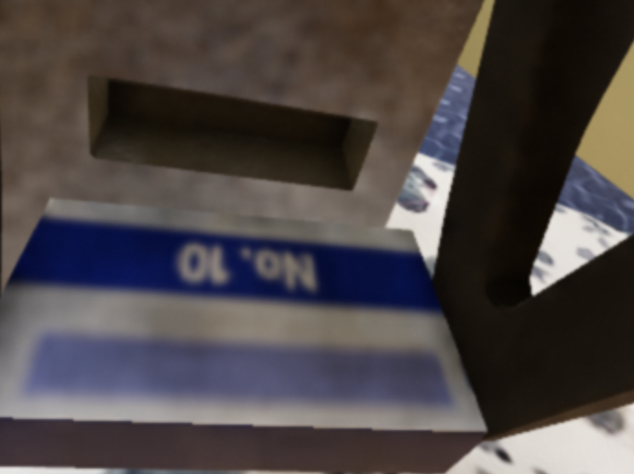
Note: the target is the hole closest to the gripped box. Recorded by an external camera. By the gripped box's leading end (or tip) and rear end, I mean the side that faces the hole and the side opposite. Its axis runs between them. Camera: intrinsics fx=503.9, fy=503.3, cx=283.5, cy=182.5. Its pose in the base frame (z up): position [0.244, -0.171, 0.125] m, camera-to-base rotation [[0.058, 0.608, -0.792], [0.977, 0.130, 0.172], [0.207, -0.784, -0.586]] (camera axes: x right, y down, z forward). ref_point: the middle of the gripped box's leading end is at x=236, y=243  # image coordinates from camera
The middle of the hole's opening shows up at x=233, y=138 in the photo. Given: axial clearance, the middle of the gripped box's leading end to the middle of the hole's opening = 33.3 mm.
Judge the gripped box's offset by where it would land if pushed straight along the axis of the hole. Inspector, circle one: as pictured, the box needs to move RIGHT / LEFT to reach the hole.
Left

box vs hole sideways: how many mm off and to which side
0.9 mm, right

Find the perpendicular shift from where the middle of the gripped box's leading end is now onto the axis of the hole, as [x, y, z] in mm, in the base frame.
[0.0, -0.5, -3.6]

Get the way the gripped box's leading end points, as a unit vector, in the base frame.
[-1.00, -0.01, 0.09]

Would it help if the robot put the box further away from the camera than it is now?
Yes

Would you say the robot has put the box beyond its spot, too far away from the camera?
No

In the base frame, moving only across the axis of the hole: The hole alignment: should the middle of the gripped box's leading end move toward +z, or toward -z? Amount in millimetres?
-z, 3.6 mm

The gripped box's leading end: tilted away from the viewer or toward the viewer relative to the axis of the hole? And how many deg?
toward, 5 deg

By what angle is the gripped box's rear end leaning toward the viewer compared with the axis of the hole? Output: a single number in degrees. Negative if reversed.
-5

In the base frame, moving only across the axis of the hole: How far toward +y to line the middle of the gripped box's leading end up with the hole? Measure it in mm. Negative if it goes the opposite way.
-0.5

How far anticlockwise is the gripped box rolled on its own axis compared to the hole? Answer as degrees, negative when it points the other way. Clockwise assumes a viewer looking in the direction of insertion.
2
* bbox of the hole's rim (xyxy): [87, 74, 379, 191]
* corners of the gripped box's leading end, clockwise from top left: x=48, y=194, x=414, y=227, x=385, y=282, x=60, y=259
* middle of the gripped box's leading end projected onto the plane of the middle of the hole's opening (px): x=238, y=123
